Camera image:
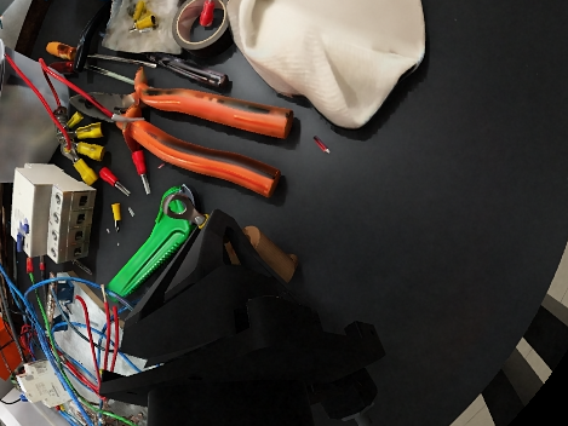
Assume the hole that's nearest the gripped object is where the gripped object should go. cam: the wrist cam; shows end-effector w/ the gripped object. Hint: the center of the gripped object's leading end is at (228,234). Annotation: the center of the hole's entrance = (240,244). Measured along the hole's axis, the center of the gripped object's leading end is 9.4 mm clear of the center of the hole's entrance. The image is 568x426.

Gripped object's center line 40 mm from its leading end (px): (171,203)
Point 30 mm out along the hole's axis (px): (205,215)
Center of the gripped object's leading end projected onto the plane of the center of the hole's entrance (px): (238,243)

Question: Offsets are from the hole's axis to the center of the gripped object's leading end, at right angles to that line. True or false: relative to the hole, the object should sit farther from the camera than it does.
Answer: False

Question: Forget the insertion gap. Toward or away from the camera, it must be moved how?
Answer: Toward the camera
